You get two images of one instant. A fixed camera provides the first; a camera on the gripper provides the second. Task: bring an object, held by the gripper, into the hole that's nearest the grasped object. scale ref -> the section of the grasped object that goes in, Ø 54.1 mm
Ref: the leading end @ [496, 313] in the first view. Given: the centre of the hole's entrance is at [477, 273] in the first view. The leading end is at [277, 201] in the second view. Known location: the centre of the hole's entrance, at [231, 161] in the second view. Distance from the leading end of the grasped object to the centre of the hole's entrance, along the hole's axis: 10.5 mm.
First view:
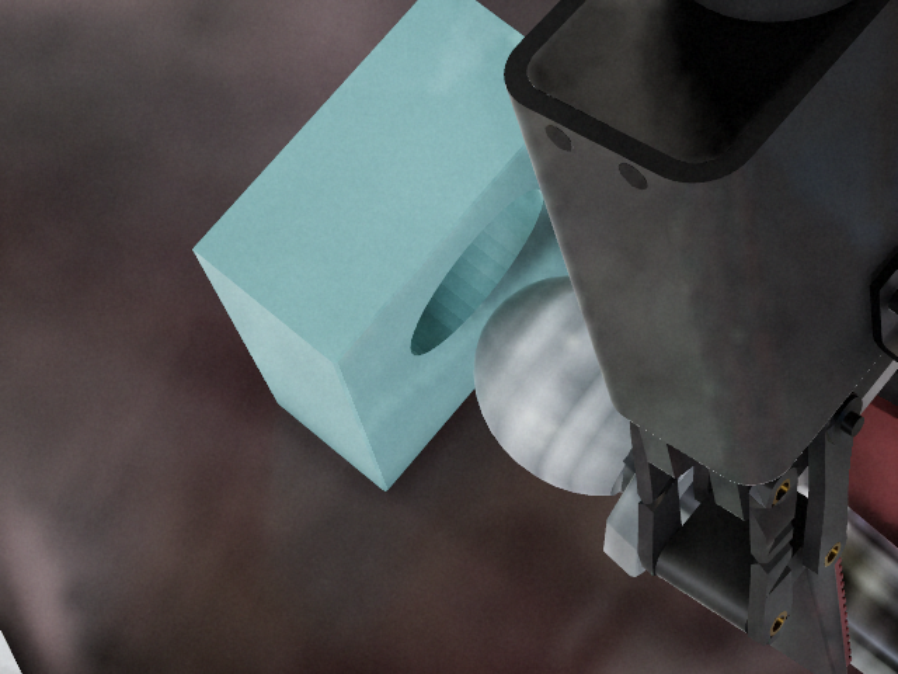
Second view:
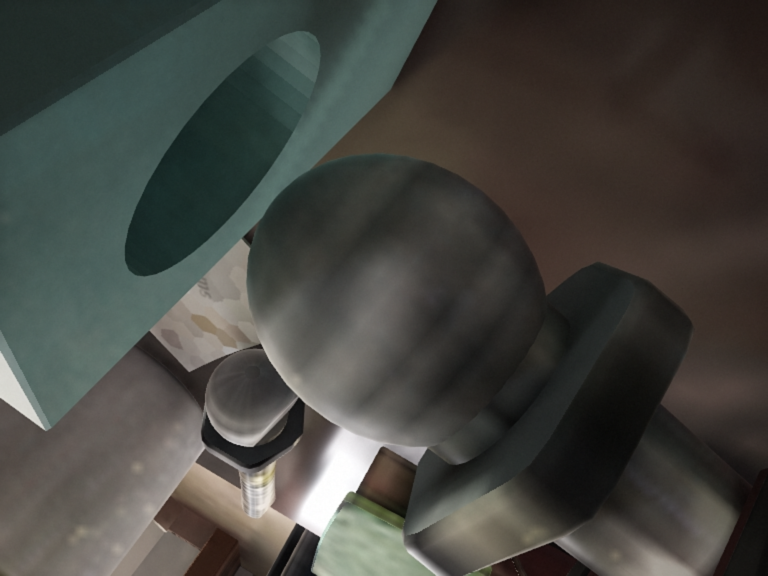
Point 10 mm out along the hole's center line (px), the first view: [506, 296]
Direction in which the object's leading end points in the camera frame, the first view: [-0.76, -0.61, 0.25]
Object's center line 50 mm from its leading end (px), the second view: [469, 359]
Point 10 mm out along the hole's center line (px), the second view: [273, 193]
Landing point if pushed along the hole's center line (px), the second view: [235, 169]
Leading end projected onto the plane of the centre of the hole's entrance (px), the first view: [466, 289]
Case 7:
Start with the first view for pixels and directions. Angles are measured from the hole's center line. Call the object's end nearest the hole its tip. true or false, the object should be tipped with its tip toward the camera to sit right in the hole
true
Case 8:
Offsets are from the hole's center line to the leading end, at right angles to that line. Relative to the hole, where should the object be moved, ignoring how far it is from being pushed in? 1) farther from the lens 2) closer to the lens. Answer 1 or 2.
2
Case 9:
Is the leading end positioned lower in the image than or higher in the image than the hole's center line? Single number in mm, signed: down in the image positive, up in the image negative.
5
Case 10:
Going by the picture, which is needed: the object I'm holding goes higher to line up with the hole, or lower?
higher
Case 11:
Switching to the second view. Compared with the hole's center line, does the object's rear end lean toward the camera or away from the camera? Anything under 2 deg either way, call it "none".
none
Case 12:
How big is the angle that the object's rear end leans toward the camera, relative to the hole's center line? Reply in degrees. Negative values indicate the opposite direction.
1
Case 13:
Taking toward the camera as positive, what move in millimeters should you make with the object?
5 mm
